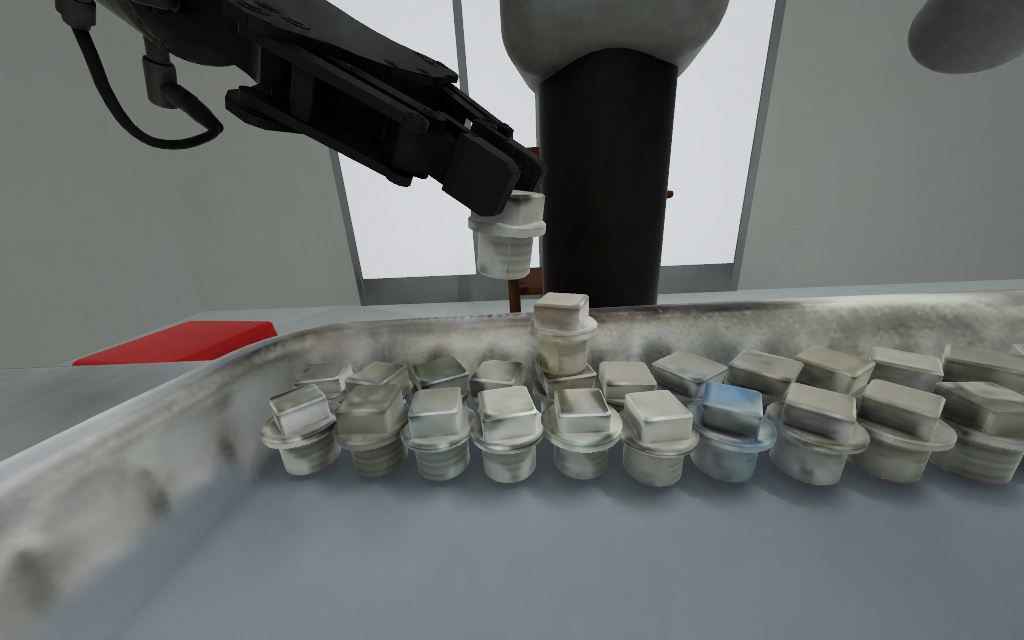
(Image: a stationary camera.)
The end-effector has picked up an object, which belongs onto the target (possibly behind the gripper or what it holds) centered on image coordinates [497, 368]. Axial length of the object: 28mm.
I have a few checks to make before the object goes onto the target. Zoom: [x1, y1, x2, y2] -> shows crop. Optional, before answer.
[380, 160, 650, 430]
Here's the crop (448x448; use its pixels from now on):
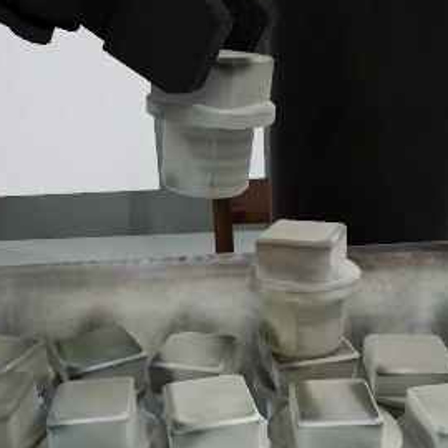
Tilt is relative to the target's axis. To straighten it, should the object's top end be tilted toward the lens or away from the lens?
Away from the lens, 5.6 degrees.
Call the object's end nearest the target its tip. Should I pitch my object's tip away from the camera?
No.
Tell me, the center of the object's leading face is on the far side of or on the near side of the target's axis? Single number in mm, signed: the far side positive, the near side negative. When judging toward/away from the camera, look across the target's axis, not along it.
-0.3
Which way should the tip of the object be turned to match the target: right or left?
Right
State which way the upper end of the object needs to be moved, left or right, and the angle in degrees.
Left, 7.5 degrees
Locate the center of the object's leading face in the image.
(204, 185)
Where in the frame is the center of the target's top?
(195, 346)
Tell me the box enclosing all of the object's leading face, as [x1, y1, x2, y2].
[160, 173, 247, 200]
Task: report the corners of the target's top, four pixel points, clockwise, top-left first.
(174, 327), (240, 333), (219, 368), (146, 360)
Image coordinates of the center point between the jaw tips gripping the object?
(245, 56)
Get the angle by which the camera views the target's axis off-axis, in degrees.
62.5
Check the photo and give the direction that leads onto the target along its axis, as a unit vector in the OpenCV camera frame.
[0.05, 0.94, 0.34]
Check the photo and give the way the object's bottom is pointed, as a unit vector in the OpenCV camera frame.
[-0.08, 0.90, 0.42]
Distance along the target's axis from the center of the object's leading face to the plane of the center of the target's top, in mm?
40.4 mm
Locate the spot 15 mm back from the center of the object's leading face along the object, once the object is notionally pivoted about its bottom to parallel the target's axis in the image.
(200, 117)
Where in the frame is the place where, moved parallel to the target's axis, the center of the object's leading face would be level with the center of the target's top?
(214, 345)
